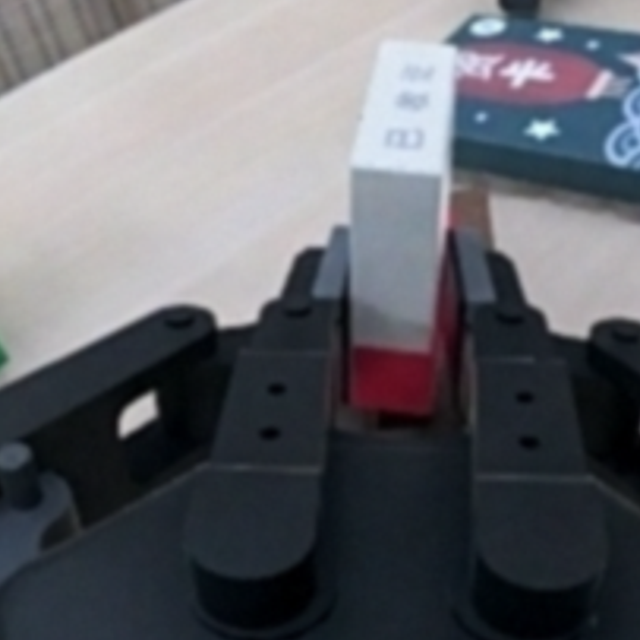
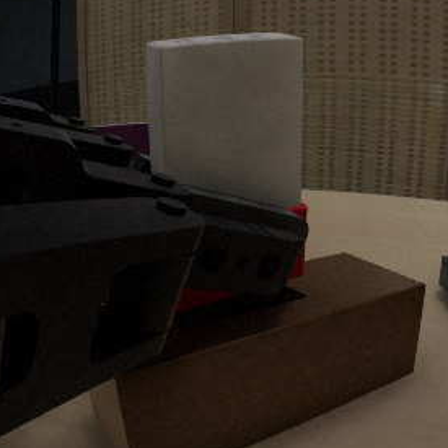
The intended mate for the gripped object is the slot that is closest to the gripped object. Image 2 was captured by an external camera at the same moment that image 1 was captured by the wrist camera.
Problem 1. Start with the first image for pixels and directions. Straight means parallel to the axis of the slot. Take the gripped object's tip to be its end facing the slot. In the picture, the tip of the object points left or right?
left

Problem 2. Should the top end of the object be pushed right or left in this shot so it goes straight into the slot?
Left.

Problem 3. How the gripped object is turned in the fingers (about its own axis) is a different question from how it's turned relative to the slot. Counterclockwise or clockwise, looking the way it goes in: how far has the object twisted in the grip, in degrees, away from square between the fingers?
clockwise, 6 degrees

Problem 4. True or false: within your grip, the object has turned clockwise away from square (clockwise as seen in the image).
True

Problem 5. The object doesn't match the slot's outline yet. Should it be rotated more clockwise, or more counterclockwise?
It should be rotated more counterclockwise.

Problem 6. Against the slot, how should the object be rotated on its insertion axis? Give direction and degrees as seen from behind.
Anticlockwise 7°

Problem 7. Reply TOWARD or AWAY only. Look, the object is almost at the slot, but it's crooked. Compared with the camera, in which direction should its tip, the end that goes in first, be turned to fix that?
TOWARD

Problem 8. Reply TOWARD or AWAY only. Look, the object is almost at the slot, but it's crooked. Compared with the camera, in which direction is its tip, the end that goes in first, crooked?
AWAY
